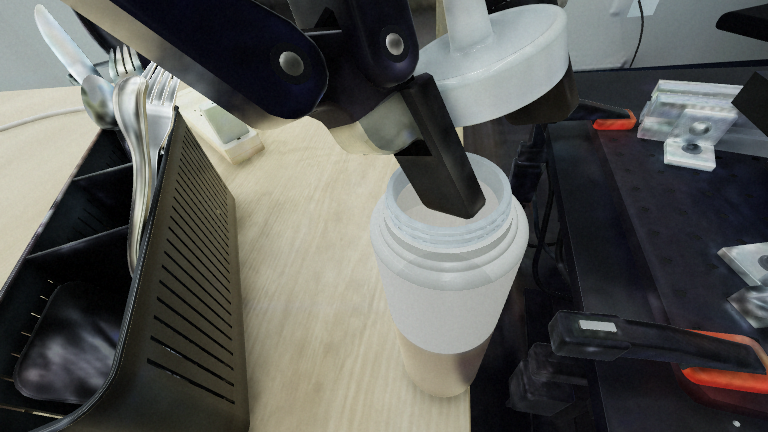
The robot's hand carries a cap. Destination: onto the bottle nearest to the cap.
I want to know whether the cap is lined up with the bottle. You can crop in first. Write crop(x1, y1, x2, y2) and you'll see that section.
crop(300, 0, 700, 400)
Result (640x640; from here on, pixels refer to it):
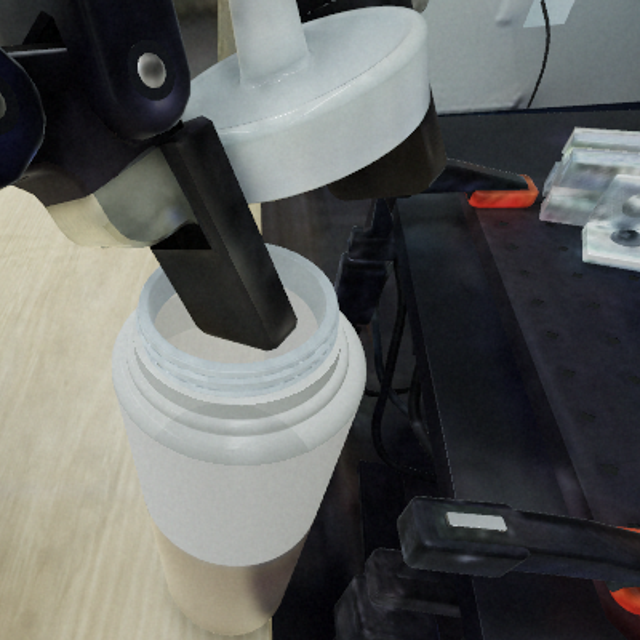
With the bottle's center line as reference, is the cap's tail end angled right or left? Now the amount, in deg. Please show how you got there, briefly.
Bottom at [288, 136]
10 mm back along its center line: [275, 73]
If it were straight, that would be at [295, 69]
The difference has a component of 19.5 px left
At about 6.88 px/mm, that's 19.5 / 6.88 = 2.8 mm
Its tail end leans asin(2.8 / 10) = 16° that way, so its bottom points right
=> 16 deg left
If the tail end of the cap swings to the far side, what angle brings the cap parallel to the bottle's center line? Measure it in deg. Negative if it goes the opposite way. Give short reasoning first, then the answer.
If it were straight, the cap would be seen about 66° from end-on
It's seen about 67° from end-on
Its tail end leans 67 - 66 = 1° to the far side, so its bottom points to the near side
=> -1
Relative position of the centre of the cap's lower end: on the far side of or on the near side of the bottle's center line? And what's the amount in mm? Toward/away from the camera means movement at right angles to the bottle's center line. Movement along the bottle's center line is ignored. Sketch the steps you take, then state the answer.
Bottom at [288, 136], bottle at [233, 296]
Gap along the axis ≈ 19.2 mm
Pushed straight on, it lands at [277, 234]
Its miss has a component of 63.7 px to the far side
Scale that way ≈ 3.33 px/mm
Offset = 63.7 / 3.33 = 19.1 mm
=> 19.1 mm to the far side
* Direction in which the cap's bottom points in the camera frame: [0.40, 0.67, 0.62]
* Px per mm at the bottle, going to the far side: 3.8
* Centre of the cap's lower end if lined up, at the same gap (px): [237, 196]
